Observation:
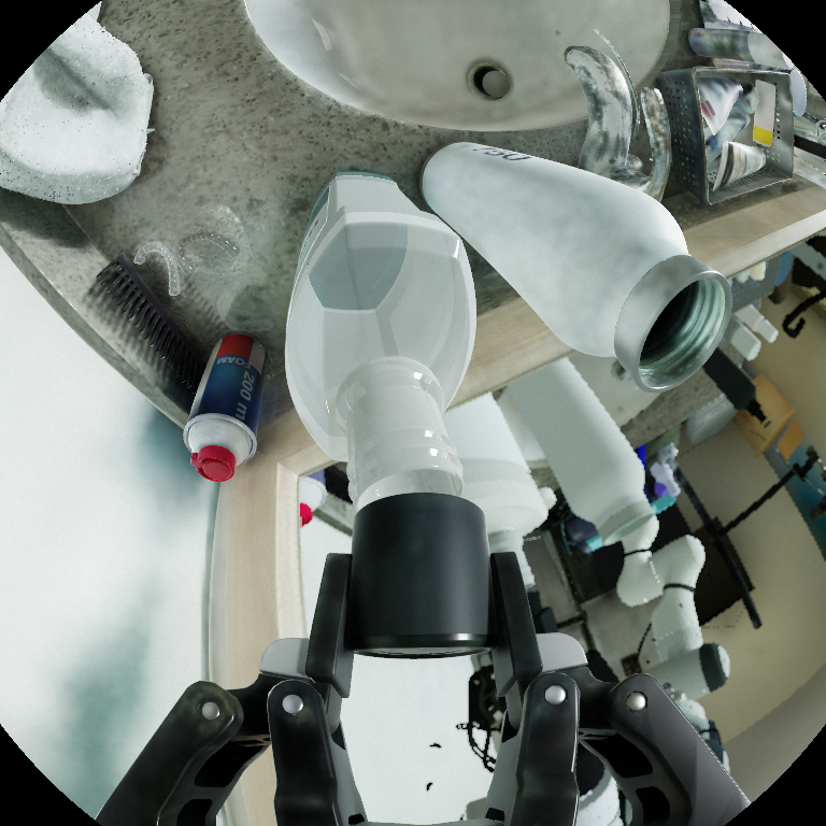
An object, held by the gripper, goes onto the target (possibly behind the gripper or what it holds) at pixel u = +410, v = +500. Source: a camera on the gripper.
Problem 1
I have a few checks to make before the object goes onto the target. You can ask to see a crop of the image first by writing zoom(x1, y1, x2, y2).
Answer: zoom(260, 340, 600, 680)
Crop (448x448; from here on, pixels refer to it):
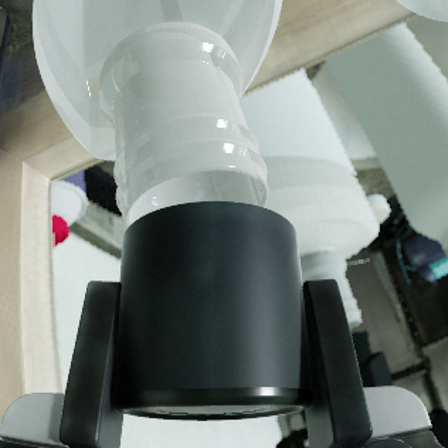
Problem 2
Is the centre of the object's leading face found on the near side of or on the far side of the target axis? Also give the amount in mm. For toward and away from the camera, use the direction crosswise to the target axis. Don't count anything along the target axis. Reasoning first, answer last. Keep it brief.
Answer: Leading end at (209, 243), target at (197, 212)
Gap along the axis ≈ 4.8 mm
Pushed straight on, it lands at (205, 226)
Its miss has a component of 15.8 px to the far side
Scale that way ≈ 1.98 px/mm
Offset = 15.8 / 1.98 = 8.0 mm
Final answer: Far side, 8.0 mm
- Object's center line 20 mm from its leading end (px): (211, 323)
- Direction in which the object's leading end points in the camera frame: [-0.01, -0.72, 0.69]
